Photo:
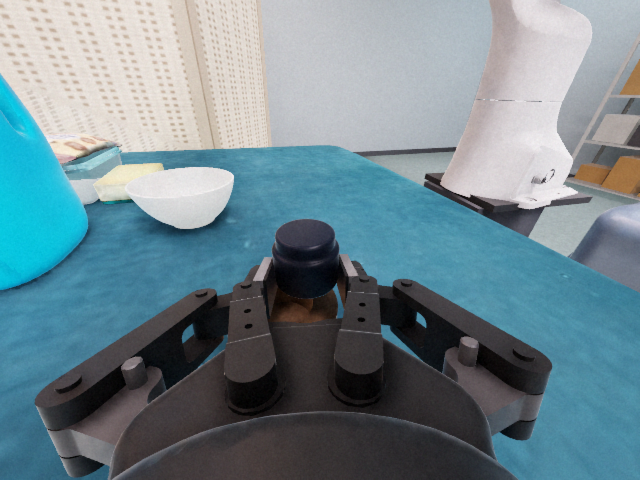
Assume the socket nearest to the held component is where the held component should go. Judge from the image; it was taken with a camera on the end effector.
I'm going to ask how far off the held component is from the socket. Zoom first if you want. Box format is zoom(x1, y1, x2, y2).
zoom(200, 220, 400, 420)
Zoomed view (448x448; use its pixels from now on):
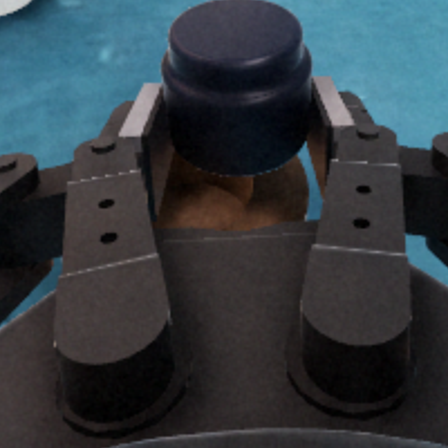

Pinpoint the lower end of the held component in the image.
(239,129)

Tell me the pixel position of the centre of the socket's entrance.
(183,184)

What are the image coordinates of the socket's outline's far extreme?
(184,137)

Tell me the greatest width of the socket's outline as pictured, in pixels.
142

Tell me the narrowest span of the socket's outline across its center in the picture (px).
102

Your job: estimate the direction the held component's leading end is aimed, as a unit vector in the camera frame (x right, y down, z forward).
[0.00, 0.85, 0.53]

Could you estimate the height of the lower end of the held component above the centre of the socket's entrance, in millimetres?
16

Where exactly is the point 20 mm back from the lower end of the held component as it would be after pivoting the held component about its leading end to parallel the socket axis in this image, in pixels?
(239,72)

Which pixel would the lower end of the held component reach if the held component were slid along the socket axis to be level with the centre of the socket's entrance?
(239,169)

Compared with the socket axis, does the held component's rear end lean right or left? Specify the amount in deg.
1 degree left

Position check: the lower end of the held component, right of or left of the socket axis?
right

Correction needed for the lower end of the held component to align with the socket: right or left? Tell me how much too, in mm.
17 mm left

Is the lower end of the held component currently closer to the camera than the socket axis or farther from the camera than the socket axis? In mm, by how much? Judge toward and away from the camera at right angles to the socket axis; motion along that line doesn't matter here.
4 mm farther

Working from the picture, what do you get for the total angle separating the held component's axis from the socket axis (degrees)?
2

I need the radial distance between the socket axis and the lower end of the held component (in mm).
17
